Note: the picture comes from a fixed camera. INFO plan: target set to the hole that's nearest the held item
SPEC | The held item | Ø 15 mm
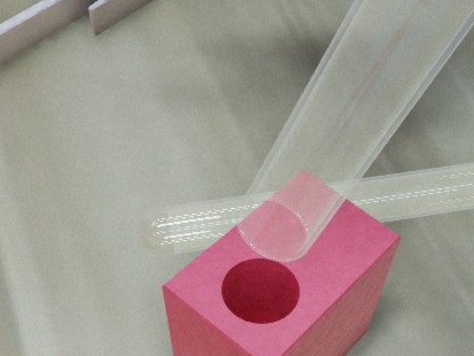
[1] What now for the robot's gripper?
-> Tilt the held item's upper end 19° to the left and 2° toward the viewer, pivoting on its lower end. Shift the held item 1.5 mm to the left and 1.9 mm toward the viewer. Then guide it straight in.
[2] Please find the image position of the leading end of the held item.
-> (273,229)
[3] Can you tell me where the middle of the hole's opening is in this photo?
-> (260,290)
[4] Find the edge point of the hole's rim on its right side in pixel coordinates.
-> (299,293)
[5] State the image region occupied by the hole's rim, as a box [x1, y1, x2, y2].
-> [221, 258, 299, 323]
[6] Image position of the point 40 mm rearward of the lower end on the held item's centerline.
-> (382,59)
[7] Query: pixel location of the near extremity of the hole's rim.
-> (258,323)
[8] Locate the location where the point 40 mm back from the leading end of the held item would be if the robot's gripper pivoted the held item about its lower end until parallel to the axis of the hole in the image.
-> (290,40)
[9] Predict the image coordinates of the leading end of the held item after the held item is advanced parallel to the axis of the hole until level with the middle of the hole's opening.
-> (268,283)
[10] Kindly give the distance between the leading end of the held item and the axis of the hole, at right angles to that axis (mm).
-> 2.4 mm
